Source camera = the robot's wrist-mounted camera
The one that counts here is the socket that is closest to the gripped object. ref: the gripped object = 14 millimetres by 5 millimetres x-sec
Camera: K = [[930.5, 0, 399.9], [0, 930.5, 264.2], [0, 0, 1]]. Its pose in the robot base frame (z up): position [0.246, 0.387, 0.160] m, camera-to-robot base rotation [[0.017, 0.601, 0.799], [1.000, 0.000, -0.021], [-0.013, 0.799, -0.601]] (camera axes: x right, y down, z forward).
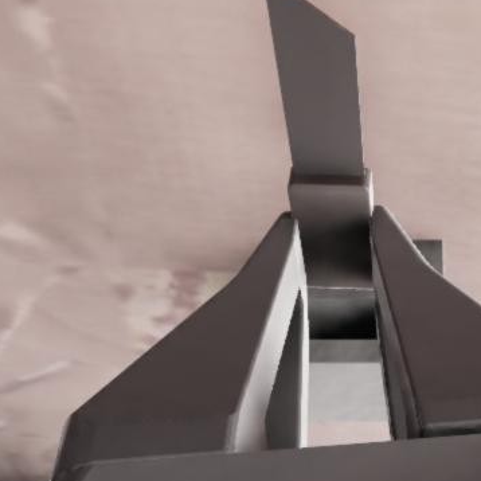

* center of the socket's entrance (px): (346, 318)
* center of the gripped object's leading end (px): (341, 279)
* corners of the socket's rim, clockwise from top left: (302, 298), (392, 298), (391, 339), (298, 339)
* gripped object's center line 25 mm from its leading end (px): (331, 194)
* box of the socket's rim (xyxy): [298, 298, 392, 339]
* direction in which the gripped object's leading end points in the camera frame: [0.02, 0.60, 0.80]
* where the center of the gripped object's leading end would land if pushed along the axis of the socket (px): (346, 331)

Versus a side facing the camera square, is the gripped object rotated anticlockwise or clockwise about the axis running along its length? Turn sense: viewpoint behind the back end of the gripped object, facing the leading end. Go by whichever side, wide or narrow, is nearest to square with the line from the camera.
clockwise

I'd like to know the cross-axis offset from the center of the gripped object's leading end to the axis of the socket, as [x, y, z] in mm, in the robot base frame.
[0.0, -0.3, -3.2]

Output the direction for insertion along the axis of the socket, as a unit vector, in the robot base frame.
[1.00, 0.00, 0.00]

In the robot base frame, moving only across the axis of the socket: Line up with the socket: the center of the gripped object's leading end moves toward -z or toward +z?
-z

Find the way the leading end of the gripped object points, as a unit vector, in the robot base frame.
[1.00, 0.00, 0.00]

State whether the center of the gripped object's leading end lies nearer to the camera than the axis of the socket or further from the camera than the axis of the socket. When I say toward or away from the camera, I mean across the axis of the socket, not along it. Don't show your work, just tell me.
nearer

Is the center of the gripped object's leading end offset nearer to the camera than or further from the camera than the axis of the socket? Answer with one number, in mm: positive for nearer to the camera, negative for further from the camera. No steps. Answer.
3.2

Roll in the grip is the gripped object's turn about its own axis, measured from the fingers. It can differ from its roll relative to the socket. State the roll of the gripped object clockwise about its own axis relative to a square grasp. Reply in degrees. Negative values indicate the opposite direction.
8

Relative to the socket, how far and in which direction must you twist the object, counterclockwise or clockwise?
Twist it 2° counterclockwise.

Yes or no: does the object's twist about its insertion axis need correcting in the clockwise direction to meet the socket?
No
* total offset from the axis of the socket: 3.2 mm
